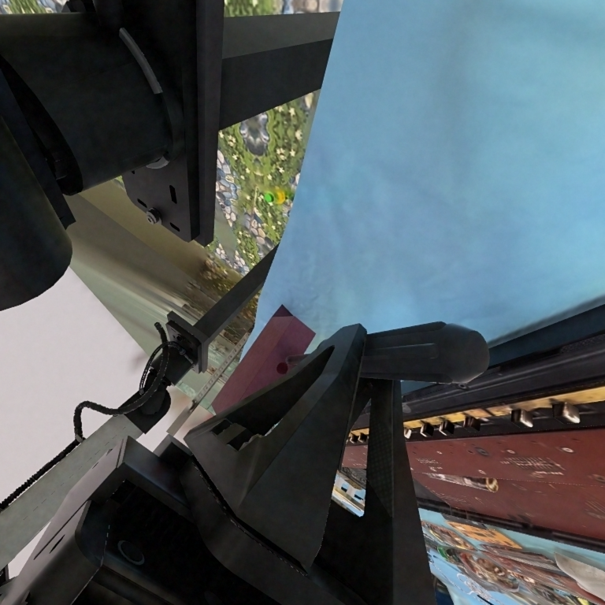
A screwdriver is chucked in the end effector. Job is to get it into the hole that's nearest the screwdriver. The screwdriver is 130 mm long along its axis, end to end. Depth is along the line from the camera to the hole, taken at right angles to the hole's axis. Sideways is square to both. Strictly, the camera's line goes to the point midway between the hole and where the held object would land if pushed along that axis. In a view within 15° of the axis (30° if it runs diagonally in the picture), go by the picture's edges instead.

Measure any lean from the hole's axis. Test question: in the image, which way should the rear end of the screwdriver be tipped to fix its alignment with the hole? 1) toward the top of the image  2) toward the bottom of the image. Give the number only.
2
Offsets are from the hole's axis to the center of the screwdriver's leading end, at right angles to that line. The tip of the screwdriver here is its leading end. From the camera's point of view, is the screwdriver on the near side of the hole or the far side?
The far side.
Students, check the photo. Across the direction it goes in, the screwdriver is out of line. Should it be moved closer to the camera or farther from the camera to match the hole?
Closer
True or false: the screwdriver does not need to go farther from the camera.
True
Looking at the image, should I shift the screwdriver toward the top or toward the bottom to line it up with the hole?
Shift it toward the bottom of the image.
